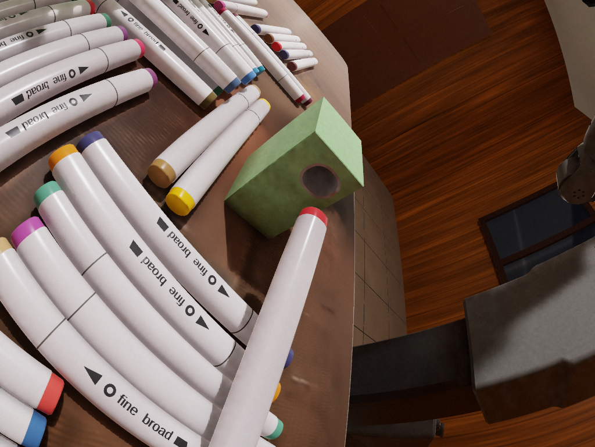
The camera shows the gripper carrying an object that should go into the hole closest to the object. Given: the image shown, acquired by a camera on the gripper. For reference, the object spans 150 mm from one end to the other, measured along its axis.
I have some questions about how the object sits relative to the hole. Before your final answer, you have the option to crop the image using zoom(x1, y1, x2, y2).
zoom(200, 140, 390, 330)
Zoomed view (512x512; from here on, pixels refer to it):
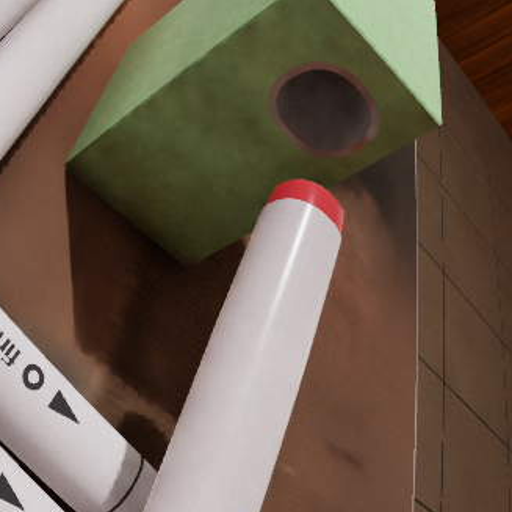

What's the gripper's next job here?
Swing the object's tail end 7.5° to the right and 9.5° toward the viewer, pivoting on its leading end. Move the object 7.8 mm toward the viewer. Then guide it straight in.

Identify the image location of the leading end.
(309, 203)

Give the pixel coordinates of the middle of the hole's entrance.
(324, 111)

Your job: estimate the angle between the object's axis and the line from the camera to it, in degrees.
52.3

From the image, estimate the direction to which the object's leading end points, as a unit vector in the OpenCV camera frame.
[0.29, -0.77, 0.57]

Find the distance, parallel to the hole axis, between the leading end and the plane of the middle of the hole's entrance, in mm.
18.4 mm

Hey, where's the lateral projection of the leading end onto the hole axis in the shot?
(314, 171)

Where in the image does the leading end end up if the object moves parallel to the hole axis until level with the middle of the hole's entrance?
(319, 142)

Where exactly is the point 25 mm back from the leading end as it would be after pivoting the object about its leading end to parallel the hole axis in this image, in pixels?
(291, 307)
